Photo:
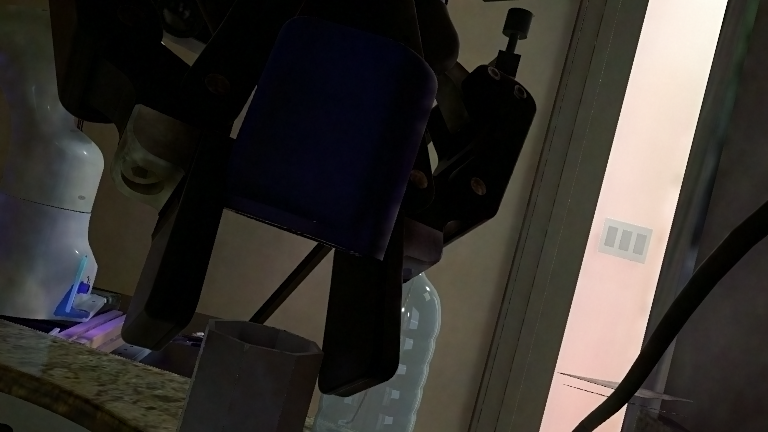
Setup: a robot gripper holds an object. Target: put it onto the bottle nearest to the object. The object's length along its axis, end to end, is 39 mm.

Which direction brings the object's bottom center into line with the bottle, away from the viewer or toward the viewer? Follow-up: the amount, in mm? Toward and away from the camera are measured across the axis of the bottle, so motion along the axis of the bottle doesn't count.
Toward, 0.1 mm
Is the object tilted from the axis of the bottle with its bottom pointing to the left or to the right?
Left
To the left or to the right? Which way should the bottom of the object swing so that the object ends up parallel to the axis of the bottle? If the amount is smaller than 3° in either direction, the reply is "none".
Right
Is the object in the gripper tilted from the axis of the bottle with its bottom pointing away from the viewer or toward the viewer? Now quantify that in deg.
Toward, 2°
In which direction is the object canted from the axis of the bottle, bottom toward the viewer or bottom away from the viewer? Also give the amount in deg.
Toward, 2°
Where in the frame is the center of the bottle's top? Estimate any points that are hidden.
(266, 336)
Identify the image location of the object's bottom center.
(297, 233)
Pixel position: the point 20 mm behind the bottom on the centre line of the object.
(331, 140)
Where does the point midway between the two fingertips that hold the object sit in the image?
(261, 366)
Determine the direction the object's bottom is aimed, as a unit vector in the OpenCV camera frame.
[-0.33, 0.94, -0.10]
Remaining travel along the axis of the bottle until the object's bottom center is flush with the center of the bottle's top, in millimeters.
20.8 mm
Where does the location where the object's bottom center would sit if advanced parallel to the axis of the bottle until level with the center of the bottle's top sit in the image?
(268, 336)
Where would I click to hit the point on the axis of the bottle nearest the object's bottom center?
(295, 233)
